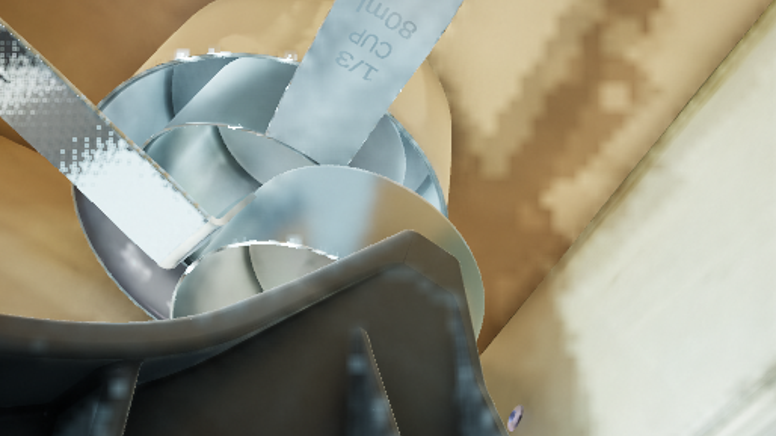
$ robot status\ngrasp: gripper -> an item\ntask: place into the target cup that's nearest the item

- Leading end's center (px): (357, 270)
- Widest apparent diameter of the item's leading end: 256 px
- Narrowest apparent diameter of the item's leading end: 186 px
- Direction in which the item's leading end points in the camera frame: [0.38, -0.55, 0.74]
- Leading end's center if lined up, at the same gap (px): (244, 255)
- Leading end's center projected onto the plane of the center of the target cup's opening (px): (366, 242)

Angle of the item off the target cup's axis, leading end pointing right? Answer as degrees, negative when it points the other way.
8

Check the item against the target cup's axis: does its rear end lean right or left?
Left

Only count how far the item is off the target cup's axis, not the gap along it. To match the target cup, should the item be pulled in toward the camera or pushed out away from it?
Pushed out

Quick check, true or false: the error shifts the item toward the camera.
True
